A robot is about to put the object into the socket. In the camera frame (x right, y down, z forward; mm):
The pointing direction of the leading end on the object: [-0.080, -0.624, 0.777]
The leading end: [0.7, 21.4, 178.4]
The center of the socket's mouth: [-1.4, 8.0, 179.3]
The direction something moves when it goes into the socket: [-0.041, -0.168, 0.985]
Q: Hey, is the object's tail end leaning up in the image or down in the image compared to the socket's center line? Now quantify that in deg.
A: 29.0° down
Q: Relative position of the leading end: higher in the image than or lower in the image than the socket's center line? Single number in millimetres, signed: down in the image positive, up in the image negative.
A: +13.0
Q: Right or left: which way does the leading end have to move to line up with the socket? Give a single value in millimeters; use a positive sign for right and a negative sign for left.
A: -2.0
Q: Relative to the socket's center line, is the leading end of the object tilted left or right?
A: left
